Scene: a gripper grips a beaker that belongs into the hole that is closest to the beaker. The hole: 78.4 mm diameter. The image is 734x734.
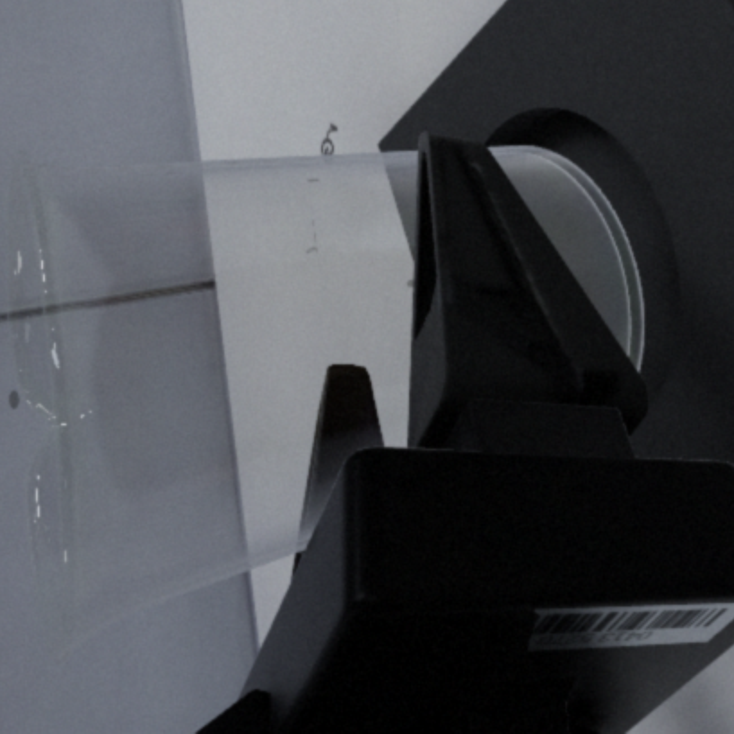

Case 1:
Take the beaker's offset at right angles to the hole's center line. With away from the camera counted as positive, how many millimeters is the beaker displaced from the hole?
4.1 mm
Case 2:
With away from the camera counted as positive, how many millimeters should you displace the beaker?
-4.1 mm
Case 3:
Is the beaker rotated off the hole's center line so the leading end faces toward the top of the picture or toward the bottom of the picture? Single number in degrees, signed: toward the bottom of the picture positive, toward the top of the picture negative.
2
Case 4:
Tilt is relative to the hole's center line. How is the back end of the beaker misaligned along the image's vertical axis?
Tilted up
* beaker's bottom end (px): (541, 292)
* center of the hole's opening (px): (550, 269)
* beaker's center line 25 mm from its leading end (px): (455, 310)
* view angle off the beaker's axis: 52°
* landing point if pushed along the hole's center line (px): (545, 291)
